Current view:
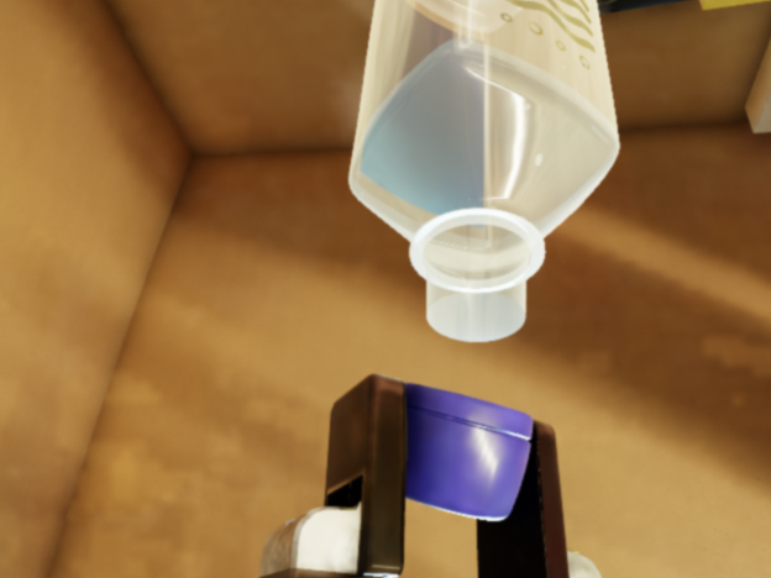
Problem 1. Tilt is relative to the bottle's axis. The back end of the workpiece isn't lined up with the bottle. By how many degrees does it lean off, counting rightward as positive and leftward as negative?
-13°
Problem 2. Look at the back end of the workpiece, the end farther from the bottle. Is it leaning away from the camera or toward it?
Away
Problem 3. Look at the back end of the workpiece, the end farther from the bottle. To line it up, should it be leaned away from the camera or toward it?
Toward it
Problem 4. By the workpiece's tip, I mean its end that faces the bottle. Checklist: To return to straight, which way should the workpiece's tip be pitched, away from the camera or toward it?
The tip should be pitched 20° away from the camera.
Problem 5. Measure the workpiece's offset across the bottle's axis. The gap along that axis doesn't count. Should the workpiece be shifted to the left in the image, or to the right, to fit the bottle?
It should be shifted to the right.
